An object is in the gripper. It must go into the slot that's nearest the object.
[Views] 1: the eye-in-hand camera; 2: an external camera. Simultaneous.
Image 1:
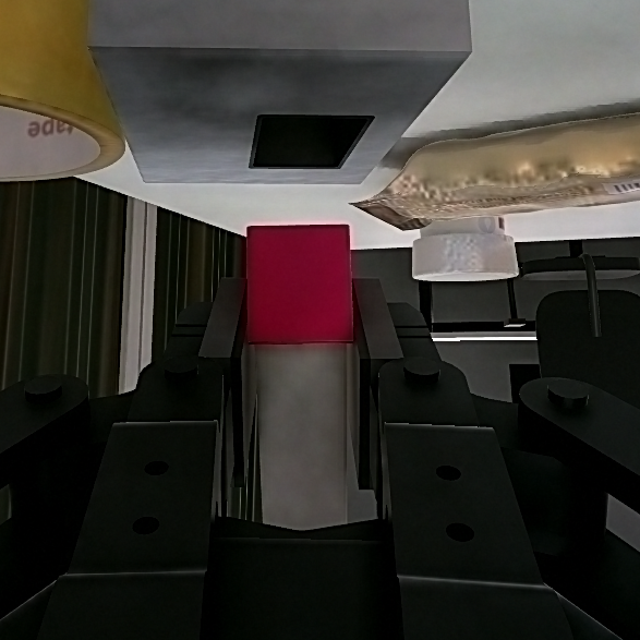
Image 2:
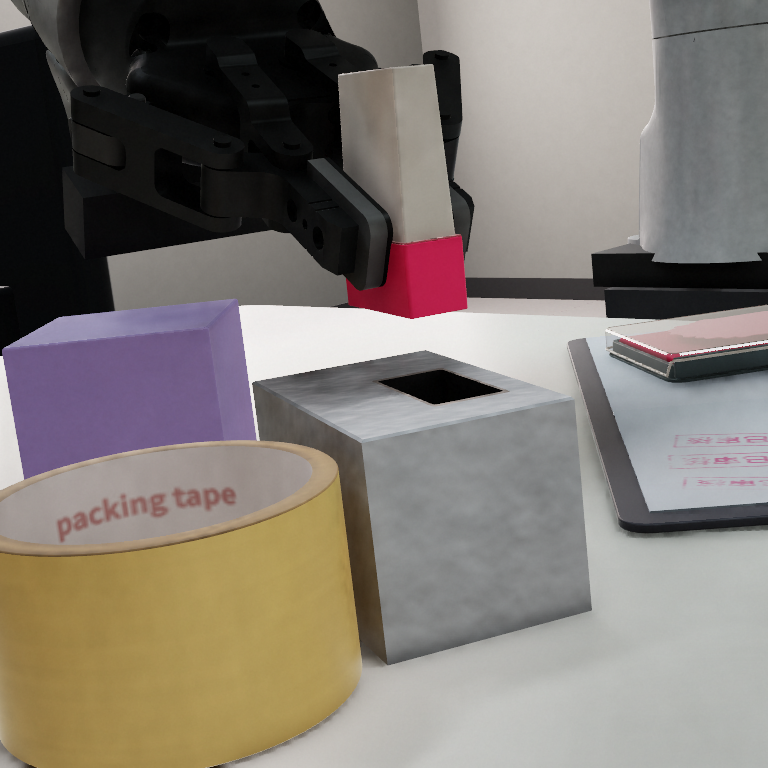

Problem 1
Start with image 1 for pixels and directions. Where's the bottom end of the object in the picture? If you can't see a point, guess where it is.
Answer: [298, 238]
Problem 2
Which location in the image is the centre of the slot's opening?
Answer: [304, 145]
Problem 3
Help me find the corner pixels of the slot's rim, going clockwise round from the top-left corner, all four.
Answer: [262, 117], [368, 118], [337, 167], [252, 166]
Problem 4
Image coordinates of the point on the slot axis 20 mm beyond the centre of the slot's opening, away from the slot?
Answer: [306, 240]
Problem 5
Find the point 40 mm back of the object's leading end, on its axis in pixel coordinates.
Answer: [303, 459]
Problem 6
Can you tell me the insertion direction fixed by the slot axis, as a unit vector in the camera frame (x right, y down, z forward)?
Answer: [0.00, -0.97, 0.24]
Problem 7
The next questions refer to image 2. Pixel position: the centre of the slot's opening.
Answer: [437, 386]
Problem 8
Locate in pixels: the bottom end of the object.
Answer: [406, 306]
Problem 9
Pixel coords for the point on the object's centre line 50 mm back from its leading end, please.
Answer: [388, 120]
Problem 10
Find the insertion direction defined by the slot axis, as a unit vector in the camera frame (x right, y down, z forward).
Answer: [0.11, 0.97, 0.20]
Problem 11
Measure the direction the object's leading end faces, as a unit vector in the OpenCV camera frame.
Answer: [0.10, 0.97, 0.22]
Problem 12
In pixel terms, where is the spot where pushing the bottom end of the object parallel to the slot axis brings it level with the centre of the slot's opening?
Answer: [414, 382]
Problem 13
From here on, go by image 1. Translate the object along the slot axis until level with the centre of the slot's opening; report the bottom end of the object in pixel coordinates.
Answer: [296, 132]
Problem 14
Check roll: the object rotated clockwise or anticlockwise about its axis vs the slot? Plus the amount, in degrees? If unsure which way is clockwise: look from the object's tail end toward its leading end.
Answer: anticlockwise, 6°
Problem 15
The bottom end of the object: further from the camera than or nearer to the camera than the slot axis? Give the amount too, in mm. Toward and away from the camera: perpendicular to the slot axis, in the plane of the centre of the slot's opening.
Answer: nearer, 10.2 mm
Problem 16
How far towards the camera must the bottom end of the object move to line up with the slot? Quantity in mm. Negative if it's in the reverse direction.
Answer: -10.2
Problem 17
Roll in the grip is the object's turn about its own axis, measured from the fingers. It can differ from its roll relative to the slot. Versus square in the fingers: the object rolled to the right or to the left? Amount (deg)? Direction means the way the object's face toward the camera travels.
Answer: 0°
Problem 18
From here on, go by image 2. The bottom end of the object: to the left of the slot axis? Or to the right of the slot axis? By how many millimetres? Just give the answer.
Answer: left, 6.3 mm
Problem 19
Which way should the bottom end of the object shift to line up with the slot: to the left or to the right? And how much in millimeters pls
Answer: right, 6.3 mm
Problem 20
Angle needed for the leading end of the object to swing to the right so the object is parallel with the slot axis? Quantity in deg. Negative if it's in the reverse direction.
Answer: 1
